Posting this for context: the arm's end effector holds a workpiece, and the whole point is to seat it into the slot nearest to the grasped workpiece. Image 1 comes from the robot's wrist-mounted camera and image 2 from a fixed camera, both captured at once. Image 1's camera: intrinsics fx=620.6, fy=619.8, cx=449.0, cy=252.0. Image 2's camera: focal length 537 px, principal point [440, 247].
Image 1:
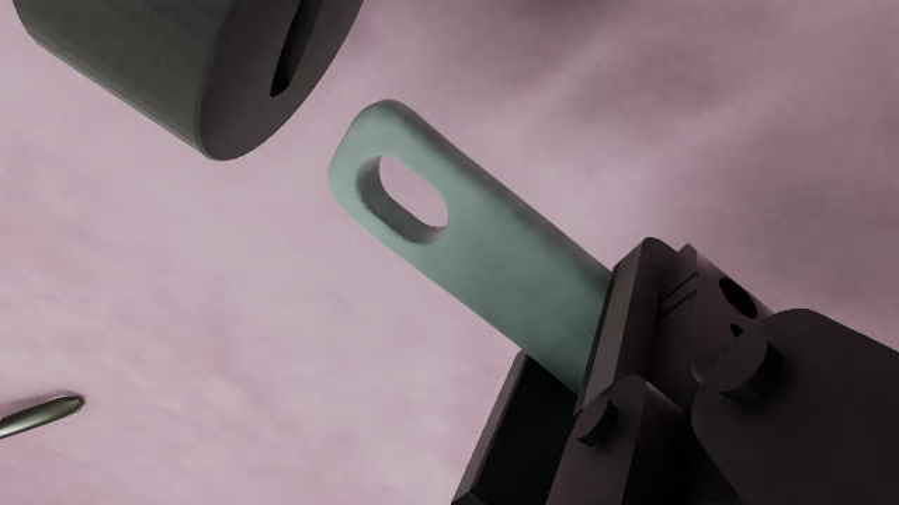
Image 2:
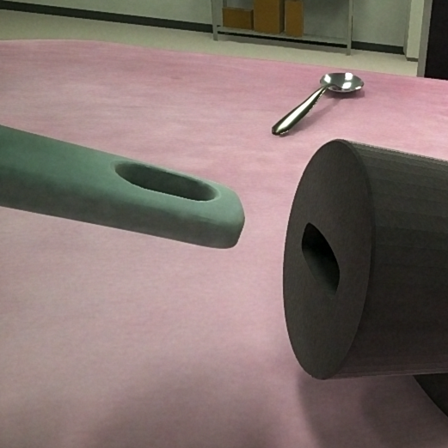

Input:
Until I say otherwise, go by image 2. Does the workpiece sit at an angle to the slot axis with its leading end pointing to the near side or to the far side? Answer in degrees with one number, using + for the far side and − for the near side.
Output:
+4
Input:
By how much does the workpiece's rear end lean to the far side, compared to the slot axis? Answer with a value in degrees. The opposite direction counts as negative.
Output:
-4
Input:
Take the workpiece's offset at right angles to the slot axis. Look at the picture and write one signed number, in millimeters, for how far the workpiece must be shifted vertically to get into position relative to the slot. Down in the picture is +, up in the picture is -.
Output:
+6.6 mm
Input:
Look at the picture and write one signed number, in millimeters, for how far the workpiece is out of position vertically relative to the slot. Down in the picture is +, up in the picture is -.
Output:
-6.6 mm
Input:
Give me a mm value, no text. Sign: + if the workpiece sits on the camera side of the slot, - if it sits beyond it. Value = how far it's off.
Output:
-7.9
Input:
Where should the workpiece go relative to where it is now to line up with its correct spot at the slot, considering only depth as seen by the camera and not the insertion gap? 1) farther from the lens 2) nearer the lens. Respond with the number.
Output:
2
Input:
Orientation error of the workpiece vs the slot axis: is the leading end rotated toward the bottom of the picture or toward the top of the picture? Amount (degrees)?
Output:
8° down
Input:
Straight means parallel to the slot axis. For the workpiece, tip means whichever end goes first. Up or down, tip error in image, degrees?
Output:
Down 8°
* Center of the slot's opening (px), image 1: [299, 35]
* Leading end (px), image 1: [345, 140]
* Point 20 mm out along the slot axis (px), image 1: [404, 107]
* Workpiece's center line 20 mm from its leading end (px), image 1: [439, 215]
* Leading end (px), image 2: [238, 217]
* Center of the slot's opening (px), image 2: [319, 257]
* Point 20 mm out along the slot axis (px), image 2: [214, 250]
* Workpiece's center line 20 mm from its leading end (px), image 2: [126, 190]
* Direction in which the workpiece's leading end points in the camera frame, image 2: [0.77, 0.21, 0.60]
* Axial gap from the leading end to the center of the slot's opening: 14.5 mm
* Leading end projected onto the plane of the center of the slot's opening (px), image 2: [308, 225]
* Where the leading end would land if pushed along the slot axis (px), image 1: [272, 91]
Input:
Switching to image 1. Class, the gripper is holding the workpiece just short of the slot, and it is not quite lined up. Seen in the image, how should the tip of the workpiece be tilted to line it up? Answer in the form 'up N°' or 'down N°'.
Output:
down 4°
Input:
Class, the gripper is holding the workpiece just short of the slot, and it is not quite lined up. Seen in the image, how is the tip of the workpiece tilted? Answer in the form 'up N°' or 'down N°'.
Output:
up 4°
